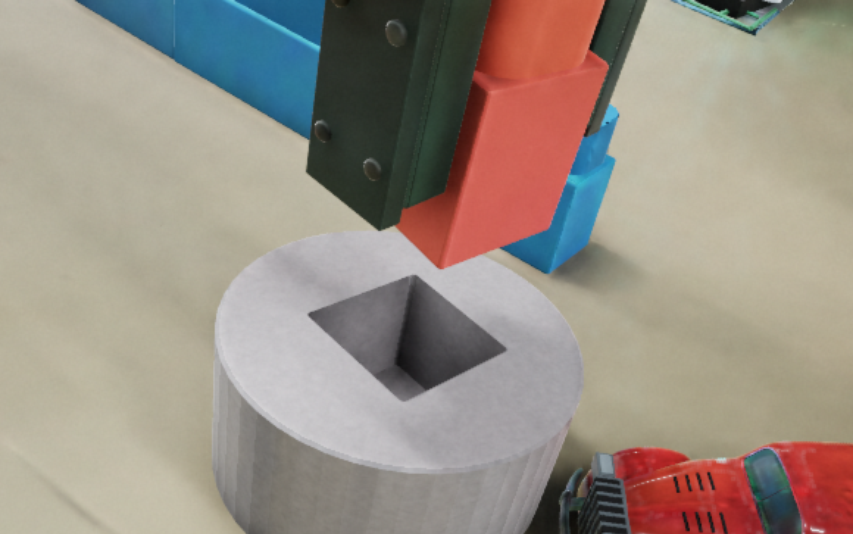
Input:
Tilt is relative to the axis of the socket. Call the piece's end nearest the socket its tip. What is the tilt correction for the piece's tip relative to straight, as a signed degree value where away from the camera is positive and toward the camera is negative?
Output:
-5.5°
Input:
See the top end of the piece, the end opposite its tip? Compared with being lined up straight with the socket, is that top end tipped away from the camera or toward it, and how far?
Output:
Toward the camera, 5.5 degrees.
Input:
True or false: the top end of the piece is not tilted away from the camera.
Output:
True
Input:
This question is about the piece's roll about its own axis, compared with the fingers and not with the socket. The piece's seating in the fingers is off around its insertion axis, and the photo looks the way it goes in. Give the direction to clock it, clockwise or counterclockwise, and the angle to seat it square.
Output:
counterclockwise, 6.9°
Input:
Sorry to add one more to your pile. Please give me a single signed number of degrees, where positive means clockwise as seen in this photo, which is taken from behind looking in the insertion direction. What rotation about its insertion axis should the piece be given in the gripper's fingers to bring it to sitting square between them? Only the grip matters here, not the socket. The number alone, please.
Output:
-6.9
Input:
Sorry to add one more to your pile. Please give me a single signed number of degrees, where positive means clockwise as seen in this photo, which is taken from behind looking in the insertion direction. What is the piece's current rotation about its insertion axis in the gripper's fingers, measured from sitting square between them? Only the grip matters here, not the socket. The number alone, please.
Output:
6.9
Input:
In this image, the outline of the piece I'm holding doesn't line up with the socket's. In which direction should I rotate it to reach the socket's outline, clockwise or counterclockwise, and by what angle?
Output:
Counterclockwise, 2.2°.
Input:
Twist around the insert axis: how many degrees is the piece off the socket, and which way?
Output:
2.2°, clockwise
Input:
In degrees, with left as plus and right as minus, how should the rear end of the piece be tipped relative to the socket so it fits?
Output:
+1.9°
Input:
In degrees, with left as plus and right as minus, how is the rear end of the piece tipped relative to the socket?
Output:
-1.9°
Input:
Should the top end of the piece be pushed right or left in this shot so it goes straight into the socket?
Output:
Left.
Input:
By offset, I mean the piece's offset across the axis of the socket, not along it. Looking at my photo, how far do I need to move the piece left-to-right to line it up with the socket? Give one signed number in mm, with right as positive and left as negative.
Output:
-2.5 mm
